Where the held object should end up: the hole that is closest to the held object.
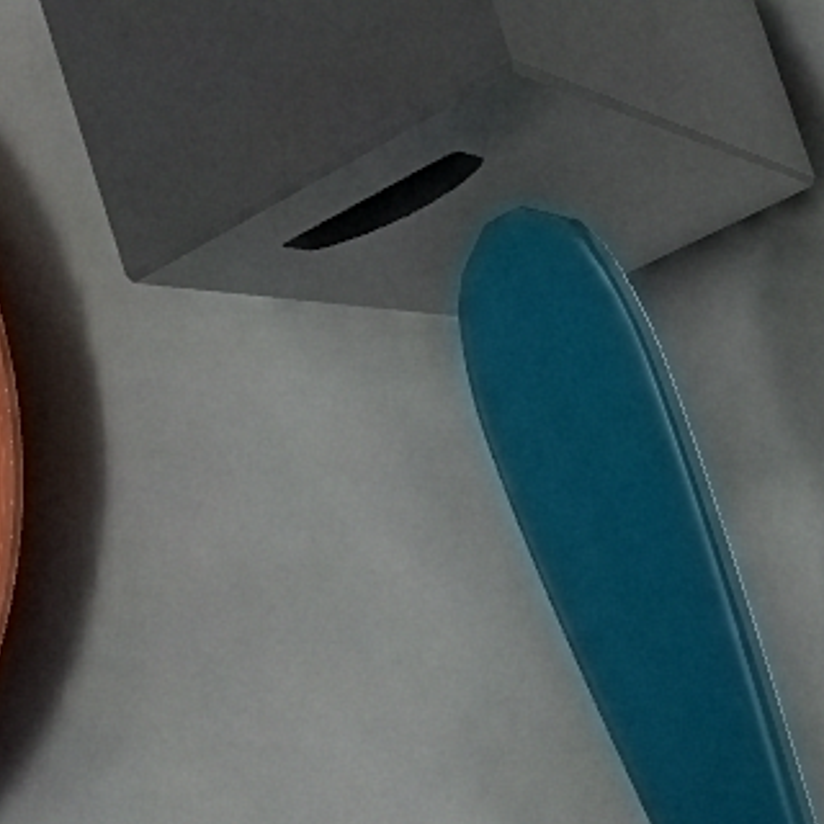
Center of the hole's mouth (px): (391, 205)
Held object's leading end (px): (509, 218)
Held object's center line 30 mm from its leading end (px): (693, 677)
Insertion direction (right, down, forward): [-0.32, -0.95, 0.06]
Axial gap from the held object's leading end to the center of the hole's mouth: 4.2 mm
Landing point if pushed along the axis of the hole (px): (488, 153)

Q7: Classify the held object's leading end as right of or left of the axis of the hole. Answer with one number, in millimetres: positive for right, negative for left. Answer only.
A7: 6.6

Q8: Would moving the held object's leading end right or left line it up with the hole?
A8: Left

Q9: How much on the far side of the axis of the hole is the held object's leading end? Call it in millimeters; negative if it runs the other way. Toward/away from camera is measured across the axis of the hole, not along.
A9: -3.9

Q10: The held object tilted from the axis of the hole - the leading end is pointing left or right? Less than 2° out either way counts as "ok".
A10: Left

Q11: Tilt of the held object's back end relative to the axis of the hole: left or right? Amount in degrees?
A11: Right, 3.4°
